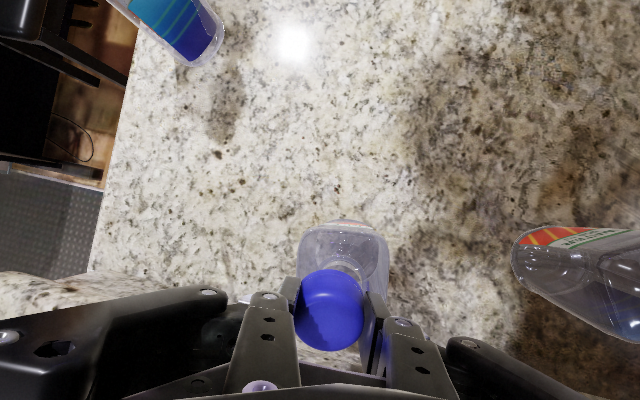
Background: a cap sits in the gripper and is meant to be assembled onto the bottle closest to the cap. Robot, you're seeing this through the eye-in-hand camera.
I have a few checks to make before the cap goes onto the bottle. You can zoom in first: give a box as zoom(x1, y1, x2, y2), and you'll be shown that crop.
zoom(260, 220, 400, 360)
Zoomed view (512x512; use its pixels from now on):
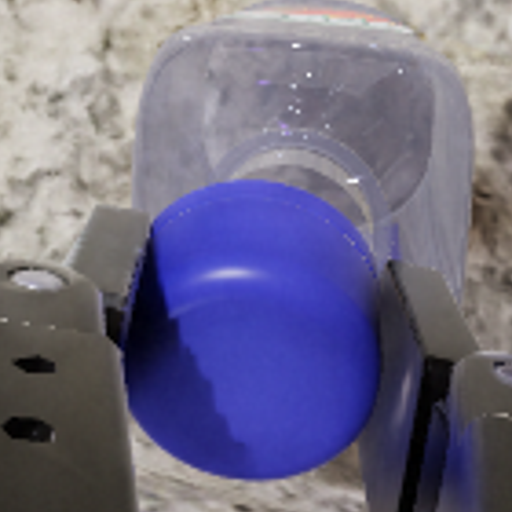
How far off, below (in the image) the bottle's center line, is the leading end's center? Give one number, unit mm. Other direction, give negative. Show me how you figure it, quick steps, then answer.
Leading end at [255, 285], bottle at [287, 251]
Gap along the axis ≈ 28.1 mm
Pushed straight on, it lands at [271, 234]
Its miss has a component of 17.3 px up in the image
Scale that way ≈ 6.8 px/mm
Offset = 17.3 / 6.8 = 2.5 mm
So: -2.5
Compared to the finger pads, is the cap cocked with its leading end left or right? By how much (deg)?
0 degrees
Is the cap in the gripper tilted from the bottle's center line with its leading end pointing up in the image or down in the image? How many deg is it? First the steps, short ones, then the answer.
Leading end at [255, 285]
10 mm back along its center line: [249, 338]
If it were straight, that would be at [247, 309]
The difference has a component of 30.7 px down in the image
At about 8.65 px/mm, that's 30.7 / 8.65 = 3.5 mm
Its tail end leans asin(3.5 / 10) = 20° that way, so its leading end points up in the image
So: up, 20 degrees
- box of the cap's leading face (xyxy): [132, 177, 380, 387]
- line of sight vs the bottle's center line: 14 degrees
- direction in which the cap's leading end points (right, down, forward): [0.09, -0.33, 0.94]
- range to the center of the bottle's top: 18.2 cm
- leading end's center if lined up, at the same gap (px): [273, 307]
